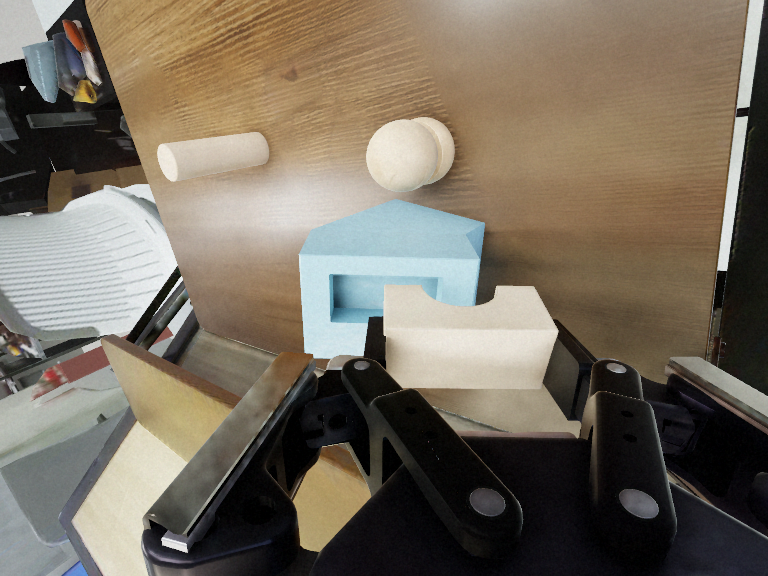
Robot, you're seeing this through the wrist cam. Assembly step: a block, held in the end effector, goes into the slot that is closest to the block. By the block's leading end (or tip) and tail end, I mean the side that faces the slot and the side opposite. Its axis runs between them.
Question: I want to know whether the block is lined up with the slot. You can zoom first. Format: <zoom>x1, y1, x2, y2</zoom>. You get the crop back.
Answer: <zoom>210, 70, 610, 470</zoom>
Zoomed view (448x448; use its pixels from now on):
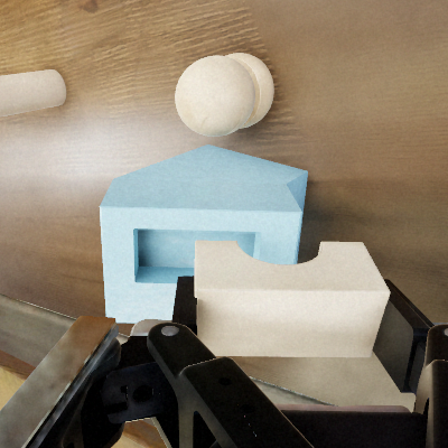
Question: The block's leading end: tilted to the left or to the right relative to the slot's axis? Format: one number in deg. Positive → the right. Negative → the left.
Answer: +2
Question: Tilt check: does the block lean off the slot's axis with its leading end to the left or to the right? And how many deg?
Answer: right, 2°
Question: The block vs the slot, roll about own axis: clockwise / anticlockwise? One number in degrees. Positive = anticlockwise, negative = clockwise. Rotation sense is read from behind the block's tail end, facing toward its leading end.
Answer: +1
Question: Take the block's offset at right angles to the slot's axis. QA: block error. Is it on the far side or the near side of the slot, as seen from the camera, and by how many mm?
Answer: Near side, 14.3 mm
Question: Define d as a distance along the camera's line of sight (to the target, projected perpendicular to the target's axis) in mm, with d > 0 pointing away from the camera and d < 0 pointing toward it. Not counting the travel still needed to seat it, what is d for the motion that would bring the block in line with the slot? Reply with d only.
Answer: 14.3
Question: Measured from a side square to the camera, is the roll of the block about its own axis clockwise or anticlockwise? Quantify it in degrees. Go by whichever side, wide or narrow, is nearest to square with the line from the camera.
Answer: clockwise, 17°
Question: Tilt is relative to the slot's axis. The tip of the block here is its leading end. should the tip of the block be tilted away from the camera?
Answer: yes
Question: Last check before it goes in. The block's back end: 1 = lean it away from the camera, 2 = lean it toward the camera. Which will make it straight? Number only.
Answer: 2
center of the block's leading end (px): (274, 272)
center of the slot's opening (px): (196, 258)
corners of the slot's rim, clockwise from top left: (133, 228), (261, 232), (256, 285), (134, 282)
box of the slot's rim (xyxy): [133, 228, 261, 285]
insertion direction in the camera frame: [-0.01, -0.43, 0.90]
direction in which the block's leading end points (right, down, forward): [0.00, -0.55, 0.84]
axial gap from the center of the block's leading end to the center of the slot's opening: 49.8 mm
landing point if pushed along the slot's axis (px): (257, 221)
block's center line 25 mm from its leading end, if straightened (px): (287, 309)
